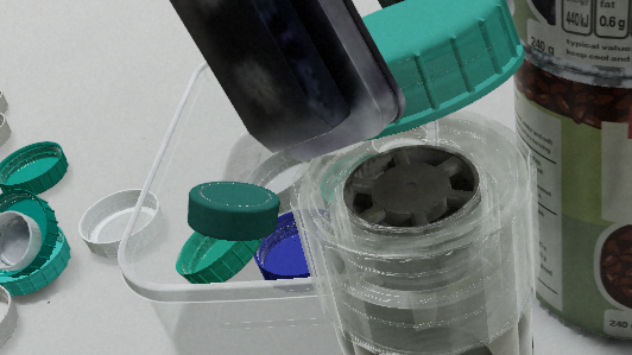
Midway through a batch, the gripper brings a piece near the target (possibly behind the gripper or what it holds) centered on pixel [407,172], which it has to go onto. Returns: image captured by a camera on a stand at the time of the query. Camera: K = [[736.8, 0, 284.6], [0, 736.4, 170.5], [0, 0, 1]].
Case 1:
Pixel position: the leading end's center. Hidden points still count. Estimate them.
[407, 89]
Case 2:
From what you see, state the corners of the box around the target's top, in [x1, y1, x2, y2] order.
[288, 105, 536, 259]
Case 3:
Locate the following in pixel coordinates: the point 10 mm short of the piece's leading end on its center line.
[388, 37]
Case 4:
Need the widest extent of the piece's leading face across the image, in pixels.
237
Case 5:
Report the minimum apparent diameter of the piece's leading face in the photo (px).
68
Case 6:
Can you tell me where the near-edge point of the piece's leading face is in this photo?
[408, 130]
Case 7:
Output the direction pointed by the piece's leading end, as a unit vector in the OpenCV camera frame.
[0.38, 0.86, 0.33]
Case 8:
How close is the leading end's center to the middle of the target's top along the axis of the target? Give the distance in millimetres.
19.0 mm
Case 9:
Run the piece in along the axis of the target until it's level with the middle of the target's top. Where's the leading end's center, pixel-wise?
[420, 173]
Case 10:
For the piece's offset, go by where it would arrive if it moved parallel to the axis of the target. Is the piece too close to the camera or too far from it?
Too close
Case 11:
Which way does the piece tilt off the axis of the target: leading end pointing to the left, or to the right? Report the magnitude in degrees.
11° right
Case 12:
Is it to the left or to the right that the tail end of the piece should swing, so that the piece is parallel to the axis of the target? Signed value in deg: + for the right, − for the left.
+11
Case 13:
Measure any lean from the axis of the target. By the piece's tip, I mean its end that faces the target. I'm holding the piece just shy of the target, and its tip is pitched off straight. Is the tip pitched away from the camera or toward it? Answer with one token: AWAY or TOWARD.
TOWARD
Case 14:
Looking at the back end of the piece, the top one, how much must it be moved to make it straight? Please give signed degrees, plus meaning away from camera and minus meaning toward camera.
-14°
